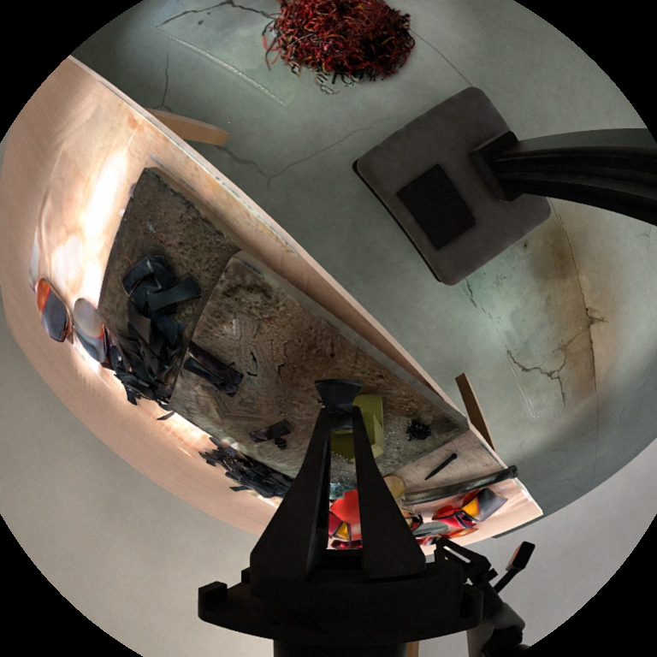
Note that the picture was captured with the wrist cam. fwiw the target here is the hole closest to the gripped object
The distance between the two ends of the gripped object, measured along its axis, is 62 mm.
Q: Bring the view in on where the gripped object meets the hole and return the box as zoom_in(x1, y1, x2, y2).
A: zoom_in(280, 350, 400, 470)
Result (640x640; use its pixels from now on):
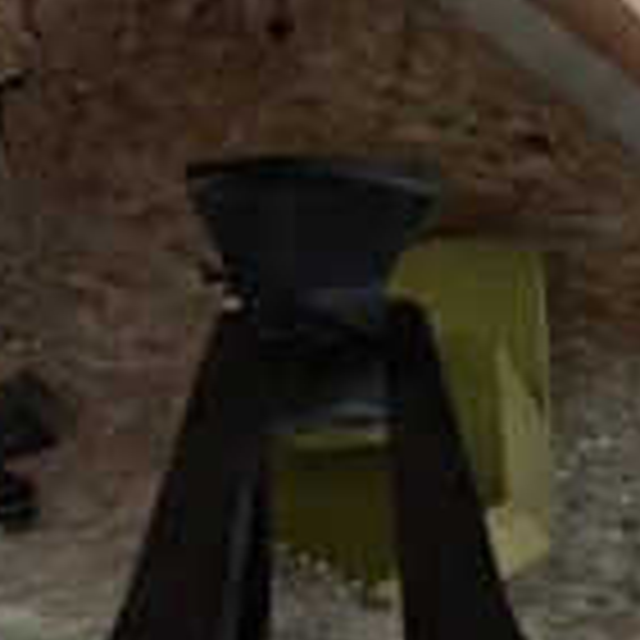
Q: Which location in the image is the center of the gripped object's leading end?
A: (354, 424)
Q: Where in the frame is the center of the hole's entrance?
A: (367, 434)
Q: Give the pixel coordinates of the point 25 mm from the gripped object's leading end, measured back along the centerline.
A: (341, 345)
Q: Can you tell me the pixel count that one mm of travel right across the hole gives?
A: 8.6
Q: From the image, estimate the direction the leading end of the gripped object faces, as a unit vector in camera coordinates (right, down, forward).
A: [0.11, 0.64, 0.76]
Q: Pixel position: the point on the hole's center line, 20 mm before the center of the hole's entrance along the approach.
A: (320, 396)
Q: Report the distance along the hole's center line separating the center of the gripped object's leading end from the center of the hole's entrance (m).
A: 0.0057
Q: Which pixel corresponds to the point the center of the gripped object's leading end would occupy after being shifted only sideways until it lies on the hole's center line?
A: (354, 424)
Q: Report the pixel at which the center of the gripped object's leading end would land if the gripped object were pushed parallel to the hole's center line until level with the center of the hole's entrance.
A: (367, 434)
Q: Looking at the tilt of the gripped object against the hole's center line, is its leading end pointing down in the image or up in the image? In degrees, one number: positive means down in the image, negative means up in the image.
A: 5
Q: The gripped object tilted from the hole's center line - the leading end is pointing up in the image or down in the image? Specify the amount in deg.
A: 5° down
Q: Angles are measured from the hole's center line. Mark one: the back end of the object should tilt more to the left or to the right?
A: left
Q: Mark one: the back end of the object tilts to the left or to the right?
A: right
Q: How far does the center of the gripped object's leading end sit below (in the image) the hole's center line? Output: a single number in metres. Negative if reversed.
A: -0.0001
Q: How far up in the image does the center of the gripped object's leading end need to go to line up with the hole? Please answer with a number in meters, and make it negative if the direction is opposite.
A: -0.0001
